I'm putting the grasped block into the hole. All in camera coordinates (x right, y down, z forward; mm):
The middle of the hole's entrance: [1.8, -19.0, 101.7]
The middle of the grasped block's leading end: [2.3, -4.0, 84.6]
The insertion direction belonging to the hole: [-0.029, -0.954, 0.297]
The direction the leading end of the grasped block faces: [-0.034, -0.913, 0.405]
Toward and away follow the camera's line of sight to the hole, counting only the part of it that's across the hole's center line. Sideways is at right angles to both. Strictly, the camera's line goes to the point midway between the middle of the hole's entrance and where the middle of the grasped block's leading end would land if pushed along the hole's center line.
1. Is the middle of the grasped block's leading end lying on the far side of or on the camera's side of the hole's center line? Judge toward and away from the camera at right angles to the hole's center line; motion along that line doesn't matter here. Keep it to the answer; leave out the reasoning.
Camera's side
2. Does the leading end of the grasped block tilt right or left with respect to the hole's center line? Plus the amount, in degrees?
Left, 1°
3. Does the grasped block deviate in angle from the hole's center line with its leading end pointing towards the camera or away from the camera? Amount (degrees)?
Away, 7°
